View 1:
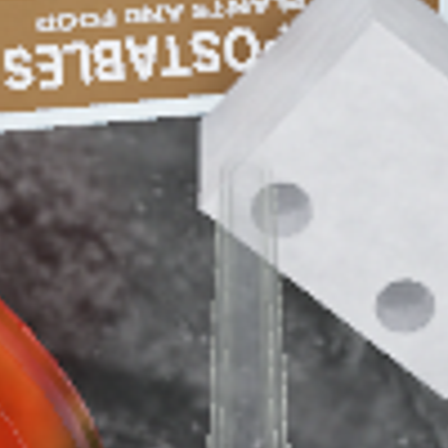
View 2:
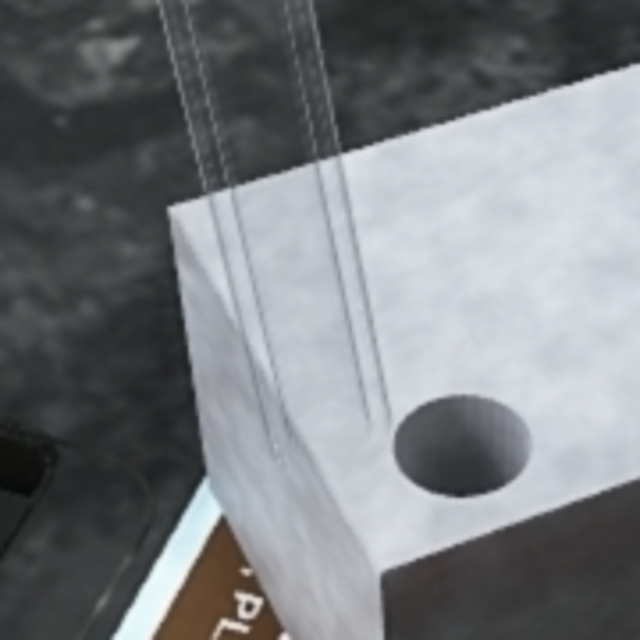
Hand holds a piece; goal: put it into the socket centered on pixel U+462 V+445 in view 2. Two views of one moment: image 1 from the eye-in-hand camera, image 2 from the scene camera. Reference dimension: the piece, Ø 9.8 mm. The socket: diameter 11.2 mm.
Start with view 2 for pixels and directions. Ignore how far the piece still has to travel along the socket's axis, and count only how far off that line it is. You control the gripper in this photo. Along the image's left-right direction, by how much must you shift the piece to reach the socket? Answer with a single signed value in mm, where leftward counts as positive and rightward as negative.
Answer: -10 mm

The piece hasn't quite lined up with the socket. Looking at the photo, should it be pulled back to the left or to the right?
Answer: It should be pulled back to the right.

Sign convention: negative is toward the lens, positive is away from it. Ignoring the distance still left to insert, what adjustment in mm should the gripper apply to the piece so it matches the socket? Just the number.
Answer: 2

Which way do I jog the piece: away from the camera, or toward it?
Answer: away

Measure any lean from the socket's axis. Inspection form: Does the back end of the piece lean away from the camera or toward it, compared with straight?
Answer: The back end leans 2° away from the camera.
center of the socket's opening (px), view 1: [281, 210]
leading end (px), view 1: [246, 178]
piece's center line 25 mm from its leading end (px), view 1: [246, 232]
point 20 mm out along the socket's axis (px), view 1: [286, 264]
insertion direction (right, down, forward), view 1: [0.00, -0.26, 0.96]
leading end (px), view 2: [329, 432]
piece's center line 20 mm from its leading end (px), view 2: [287, 240]
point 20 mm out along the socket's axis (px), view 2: [457, 262]
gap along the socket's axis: 4 mm
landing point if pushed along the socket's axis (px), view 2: [333, 468]
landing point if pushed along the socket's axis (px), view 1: [246, 167]

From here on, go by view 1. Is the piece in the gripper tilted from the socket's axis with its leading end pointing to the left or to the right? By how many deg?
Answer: right, 1°
